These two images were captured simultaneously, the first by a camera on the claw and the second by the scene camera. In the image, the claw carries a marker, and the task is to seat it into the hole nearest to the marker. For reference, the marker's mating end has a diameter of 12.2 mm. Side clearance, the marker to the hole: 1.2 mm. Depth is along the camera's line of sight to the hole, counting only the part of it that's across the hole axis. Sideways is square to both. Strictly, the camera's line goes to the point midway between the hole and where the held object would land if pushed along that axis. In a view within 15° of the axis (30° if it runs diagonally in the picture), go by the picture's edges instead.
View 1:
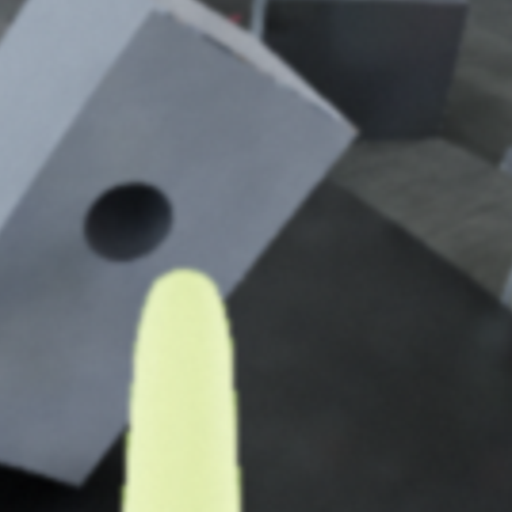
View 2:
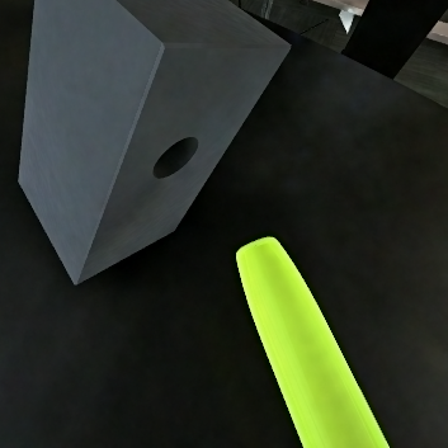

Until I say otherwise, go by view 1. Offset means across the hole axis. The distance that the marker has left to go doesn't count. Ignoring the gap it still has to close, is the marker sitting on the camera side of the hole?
Yes
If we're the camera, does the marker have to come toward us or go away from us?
away from us
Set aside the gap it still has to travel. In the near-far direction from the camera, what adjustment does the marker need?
Move it farther from the camera.
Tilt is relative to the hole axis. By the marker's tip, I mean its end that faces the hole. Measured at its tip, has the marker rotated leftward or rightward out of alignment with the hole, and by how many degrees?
Rightward, 17°
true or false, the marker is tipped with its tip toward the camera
false
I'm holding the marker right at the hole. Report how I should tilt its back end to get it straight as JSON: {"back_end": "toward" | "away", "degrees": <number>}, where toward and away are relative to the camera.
{"back_end": "away", "degrees": 9}
